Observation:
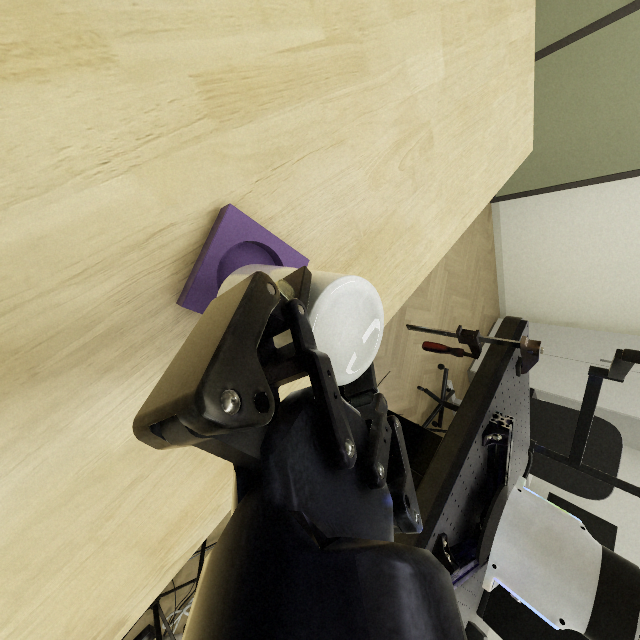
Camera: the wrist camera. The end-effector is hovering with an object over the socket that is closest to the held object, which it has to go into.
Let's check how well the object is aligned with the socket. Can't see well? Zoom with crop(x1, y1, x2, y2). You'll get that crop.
crop(170, 160, 480, 470)
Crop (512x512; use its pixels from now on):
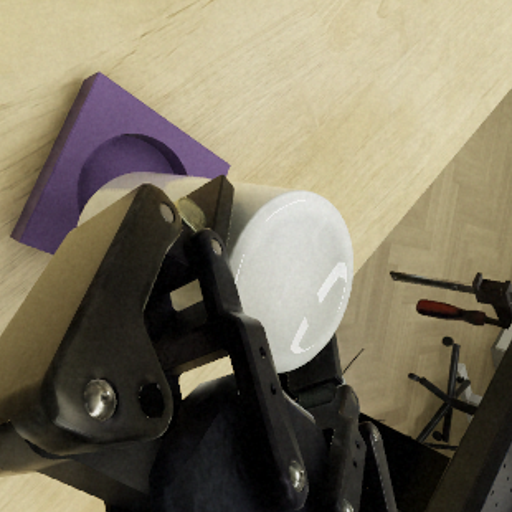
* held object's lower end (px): (146, 243)
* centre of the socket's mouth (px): (139, 196)
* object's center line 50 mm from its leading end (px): (189, 254)
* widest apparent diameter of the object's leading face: 141 px
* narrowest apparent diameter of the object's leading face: 128 px
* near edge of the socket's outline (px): (76, 183)
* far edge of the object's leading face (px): (203, 251)
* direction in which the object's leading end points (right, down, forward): [-0.64, -0.16, 0.75]
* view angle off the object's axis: 27°
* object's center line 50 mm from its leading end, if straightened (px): (188, 255)
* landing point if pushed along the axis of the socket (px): (115, 234)
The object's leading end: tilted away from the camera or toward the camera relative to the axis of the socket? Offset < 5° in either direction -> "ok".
ok
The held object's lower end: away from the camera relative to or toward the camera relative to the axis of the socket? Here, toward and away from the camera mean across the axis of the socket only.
toward
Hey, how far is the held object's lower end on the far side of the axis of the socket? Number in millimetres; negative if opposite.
-12.6
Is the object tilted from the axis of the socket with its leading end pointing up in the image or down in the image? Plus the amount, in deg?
0°
